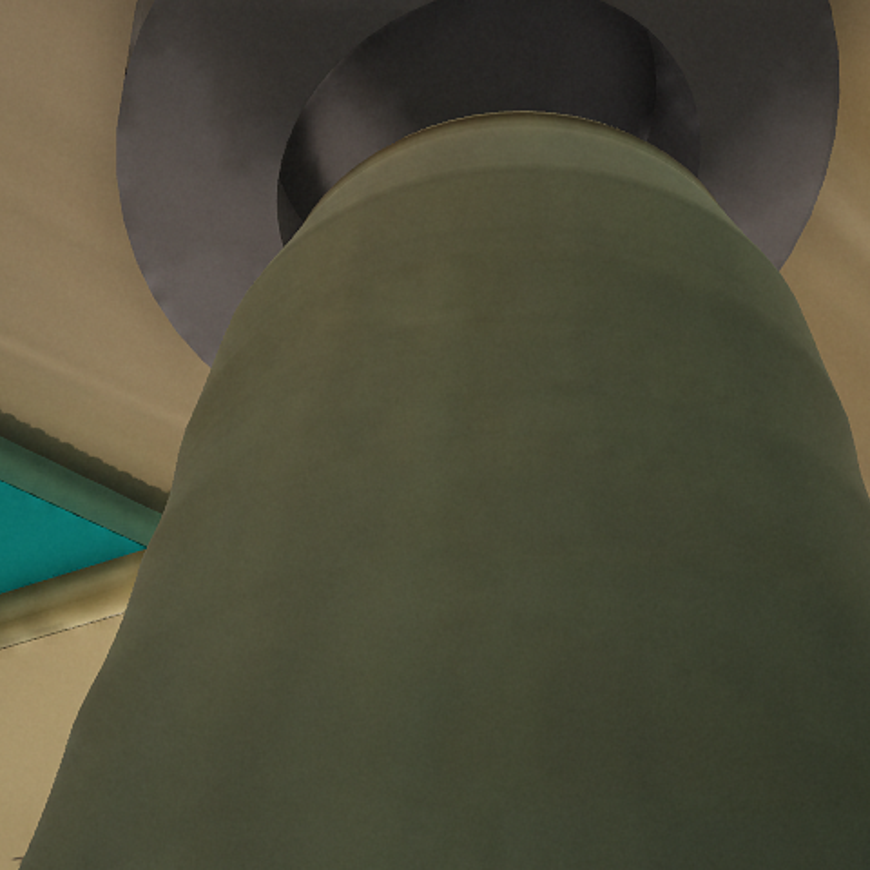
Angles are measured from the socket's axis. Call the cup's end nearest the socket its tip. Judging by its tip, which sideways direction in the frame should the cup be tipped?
Left

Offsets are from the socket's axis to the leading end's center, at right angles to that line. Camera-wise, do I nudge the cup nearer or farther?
farther

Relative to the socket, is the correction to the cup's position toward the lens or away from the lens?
Away from the lens

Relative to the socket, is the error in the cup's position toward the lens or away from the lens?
Toward the lens

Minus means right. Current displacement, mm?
2.8 mm
